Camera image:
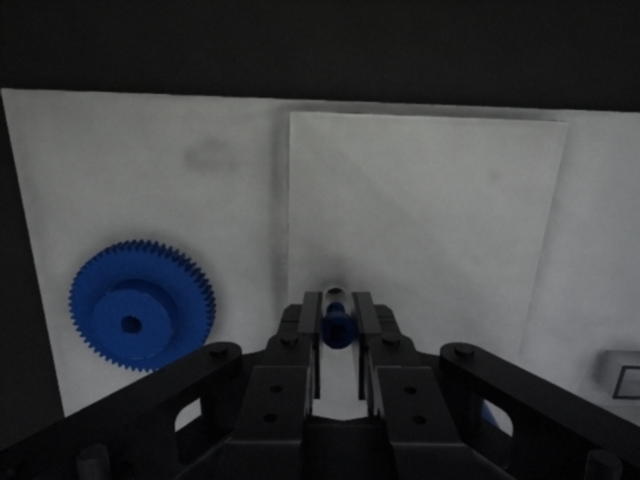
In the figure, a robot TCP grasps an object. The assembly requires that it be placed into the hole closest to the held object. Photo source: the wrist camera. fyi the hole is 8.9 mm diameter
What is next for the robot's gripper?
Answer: Swing the object's rear end 11° away from the camera, pivoting on its leading end. Shift the object 3.6 mm toward the camera. Then push it straight in.
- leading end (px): (335, 310)
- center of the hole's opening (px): (335, 298)
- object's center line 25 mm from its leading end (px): (337, 331)
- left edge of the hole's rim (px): (324, 299)
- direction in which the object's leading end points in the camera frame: [0.01, -0.14, 0.99]
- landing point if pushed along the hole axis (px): (335, 305)
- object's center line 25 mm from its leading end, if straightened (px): (339, 344)
